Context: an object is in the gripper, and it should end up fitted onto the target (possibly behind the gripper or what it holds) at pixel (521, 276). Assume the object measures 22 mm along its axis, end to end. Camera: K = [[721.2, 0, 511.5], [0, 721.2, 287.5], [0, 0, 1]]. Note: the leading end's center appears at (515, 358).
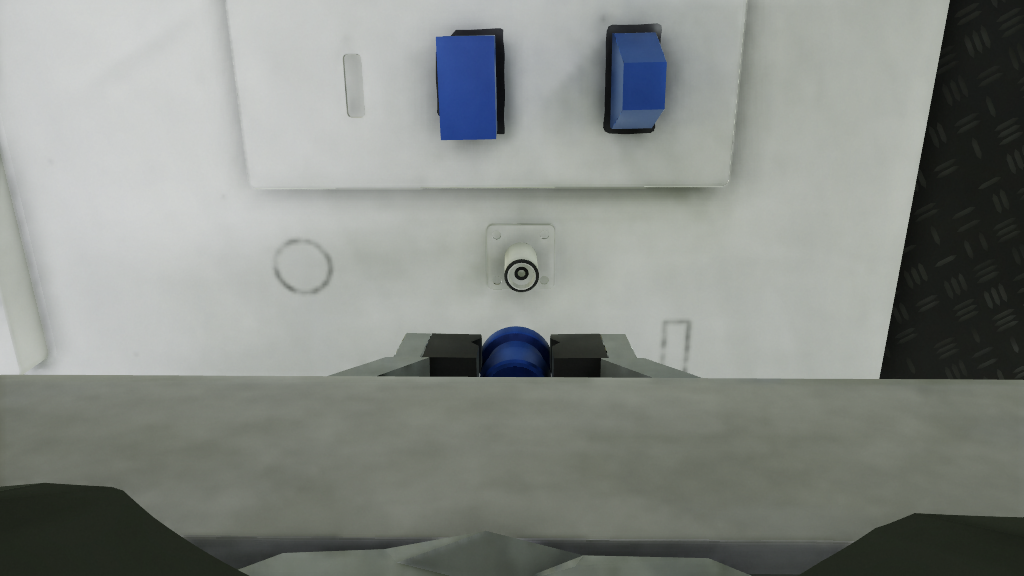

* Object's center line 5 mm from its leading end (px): (515, 369)
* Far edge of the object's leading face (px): (517, 391)
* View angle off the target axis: 18.8°
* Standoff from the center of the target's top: 33 mm
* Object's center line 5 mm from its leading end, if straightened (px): (516, 369)
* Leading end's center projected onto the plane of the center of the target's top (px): (514, 301)
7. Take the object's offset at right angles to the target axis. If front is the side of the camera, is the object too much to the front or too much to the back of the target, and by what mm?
Too much to the back, 6 mm.
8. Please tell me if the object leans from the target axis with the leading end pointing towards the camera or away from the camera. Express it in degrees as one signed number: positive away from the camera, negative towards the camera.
0.2
